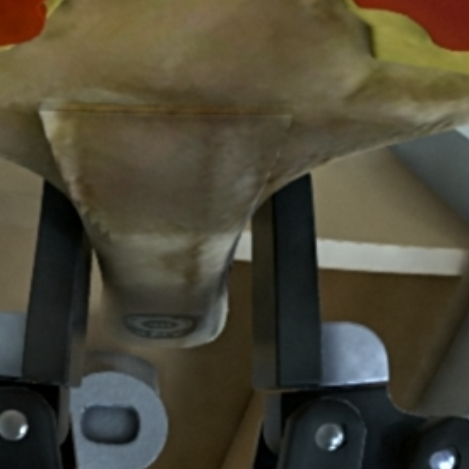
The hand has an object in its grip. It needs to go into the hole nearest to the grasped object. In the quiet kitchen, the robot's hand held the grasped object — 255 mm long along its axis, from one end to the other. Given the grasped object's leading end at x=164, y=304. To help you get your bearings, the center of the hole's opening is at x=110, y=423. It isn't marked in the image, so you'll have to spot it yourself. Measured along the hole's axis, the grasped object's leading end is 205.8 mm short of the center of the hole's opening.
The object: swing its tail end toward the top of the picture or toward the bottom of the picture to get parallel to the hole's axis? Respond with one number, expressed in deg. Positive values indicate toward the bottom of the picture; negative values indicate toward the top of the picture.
-6
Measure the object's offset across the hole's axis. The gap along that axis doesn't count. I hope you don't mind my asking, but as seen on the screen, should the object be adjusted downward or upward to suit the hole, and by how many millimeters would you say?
Downward, 6.8 mm
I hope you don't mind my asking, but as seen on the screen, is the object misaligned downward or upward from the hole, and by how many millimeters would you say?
Upward, 6.8 mm
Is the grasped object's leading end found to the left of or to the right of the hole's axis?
Right
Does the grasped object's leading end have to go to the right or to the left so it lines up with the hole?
Left
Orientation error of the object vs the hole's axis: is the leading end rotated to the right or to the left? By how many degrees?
Right, 6 degrees
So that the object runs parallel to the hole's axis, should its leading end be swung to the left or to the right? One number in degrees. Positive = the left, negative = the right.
+6
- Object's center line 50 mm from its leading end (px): x=171, y=242
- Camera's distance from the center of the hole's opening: 35.9 cm
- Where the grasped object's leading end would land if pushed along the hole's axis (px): x=115, y=413
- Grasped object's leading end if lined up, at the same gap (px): x=153, y=327
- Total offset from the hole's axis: 7.3 mm
